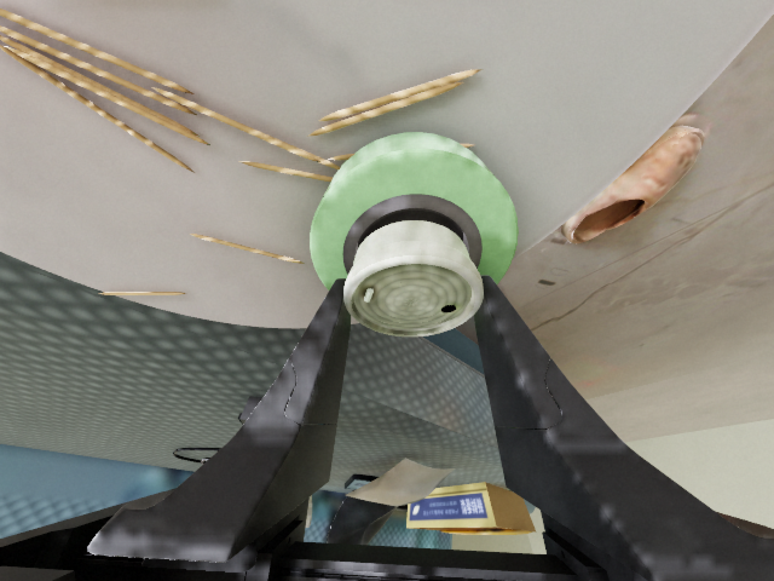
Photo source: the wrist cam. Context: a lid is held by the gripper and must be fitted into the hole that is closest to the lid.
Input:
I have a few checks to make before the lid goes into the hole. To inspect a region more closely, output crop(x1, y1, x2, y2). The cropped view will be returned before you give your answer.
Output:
crop(290, 70, 540, 320)
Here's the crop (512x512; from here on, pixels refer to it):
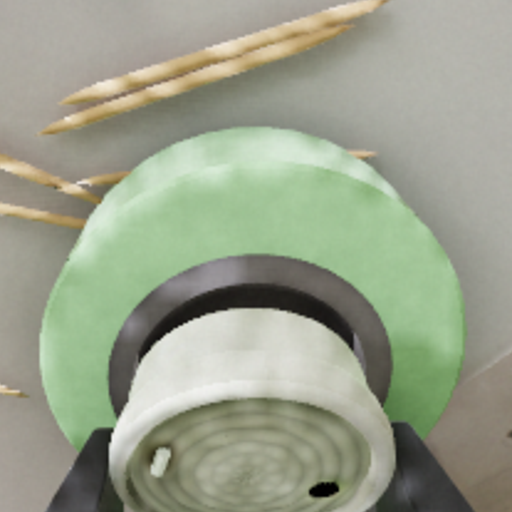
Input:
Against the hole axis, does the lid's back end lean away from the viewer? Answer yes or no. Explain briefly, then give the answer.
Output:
If it were straight, the lid would be seen about 38° from end-on
It's seen about 47° from end-on
Its back end leans 47 - 38 = 9° away from the viewer, so its leading end points toward the viewer
Final answer: Yes
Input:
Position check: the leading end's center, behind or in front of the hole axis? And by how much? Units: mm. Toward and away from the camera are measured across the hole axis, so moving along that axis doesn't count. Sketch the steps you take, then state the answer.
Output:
Leading end at (245, 404), hole at (247, 394)
Gap along the axis ≈ 9.2 mm
Pushed straight in, it lands at (243, 377)
Its miss has a component of 16.6 px toward the viewer
Scale that way ≈ 3.68 px/mm
Offset = 16.6 / 3.68 = 4.5 mm
Final answer: In front, 4.5 mm
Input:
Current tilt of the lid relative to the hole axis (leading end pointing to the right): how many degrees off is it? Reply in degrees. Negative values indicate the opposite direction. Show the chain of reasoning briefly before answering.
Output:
Leading end at (245, 404)
20 mm back along its center line: (249, 485)
If it were straight, that would be at (251, 474)
The difference has a component of 2.8 px to the left
At about 5.64 px/mm, that's 2.8 / 5.64 = 0.5 mm
Its back end leans asin(0.5 / 20) = 1° that way, so its leading end points to the right
Final answer: 1
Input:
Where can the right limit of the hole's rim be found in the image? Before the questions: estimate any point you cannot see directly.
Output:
(365, 382)
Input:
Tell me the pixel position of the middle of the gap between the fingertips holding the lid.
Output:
(242, 437)
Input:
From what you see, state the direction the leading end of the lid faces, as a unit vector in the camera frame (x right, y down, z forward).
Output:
[0.03, -0.79, 0.61]
